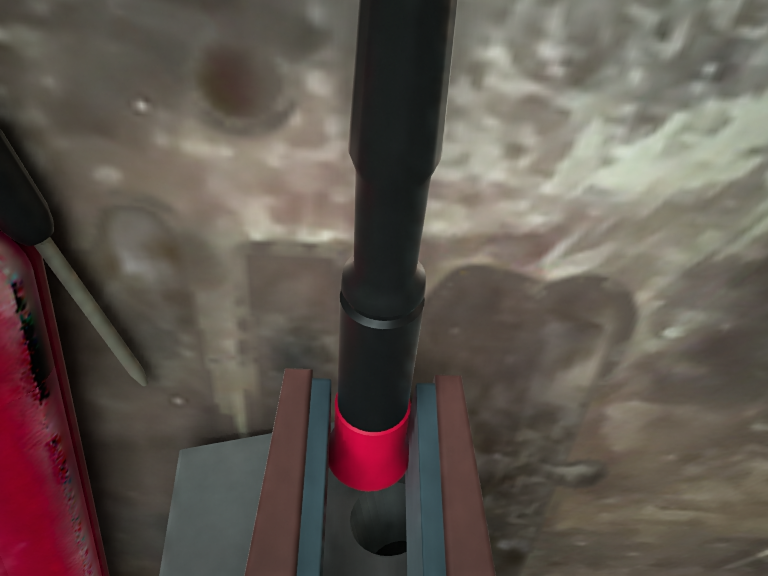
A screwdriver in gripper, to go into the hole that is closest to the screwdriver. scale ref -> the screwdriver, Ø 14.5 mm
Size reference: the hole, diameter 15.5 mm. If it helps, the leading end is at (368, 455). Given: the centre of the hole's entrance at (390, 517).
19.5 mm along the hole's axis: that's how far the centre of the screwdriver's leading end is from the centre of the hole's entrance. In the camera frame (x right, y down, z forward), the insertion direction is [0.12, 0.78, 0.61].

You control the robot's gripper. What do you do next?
Tilt the screwdriver's rear end 9.1 degrees to the left and 8.4 degrees further from the camera, pivoting on its leading end. Move the screwdriver 1.6 mm to the right. Then slide it straight in.

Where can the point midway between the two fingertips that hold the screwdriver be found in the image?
(370, 418)

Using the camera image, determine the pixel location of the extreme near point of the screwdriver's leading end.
(375, 494)

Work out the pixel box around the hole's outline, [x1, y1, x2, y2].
[349, 482, 430, 556]

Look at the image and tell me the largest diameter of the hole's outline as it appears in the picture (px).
82 px

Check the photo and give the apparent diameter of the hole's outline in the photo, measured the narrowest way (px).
73 px

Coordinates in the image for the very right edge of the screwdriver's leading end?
(409, 449)

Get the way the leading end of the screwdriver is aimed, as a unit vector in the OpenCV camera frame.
[-0.06, 0.71, 0.70]

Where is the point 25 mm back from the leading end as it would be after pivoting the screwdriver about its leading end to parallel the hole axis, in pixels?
(345, 350)

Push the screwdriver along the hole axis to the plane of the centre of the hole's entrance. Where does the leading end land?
(381, 518)

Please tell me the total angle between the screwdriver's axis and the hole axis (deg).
12.3 degrees
